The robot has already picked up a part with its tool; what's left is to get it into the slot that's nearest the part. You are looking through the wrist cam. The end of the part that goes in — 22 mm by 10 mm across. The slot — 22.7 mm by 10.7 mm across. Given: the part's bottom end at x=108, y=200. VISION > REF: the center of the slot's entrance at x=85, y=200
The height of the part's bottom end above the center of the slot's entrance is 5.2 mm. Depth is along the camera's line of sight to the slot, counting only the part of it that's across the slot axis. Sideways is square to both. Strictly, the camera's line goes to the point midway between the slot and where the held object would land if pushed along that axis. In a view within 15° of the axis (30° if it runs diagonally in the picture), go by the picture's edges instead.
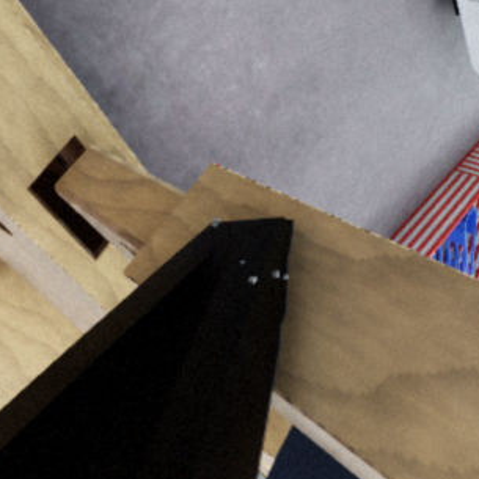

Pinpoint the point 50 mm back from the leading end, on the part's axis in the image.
x=293, y=318
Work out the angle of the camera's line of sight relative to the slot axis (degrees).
43.8°
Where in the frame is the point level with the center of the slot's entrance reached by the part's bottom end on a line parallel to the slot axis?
x=90, y=191
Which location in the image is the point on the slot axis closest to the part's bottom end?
x=103, y=209
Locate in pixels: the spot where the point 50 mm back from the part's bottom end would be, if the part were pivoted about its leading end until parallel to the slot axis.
x=342, y=316
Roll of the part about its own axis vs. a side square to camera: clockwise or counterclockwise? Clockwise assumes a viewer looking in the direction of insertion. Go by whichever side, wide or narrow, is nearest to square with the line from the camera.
clockwise
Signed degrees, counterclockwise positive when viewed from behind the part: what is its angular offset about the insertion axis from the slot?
+1.9
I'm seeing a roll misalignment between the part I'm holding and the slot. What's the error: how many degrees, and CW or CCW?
1.9° CCW
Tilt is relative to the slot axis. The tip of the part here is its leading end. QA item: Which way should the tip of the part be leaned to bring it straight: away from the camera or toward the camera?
The tip should be leaned 12.2° toward the camera.
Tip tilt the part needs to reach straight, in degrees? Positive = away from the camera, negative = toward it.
-12.2°
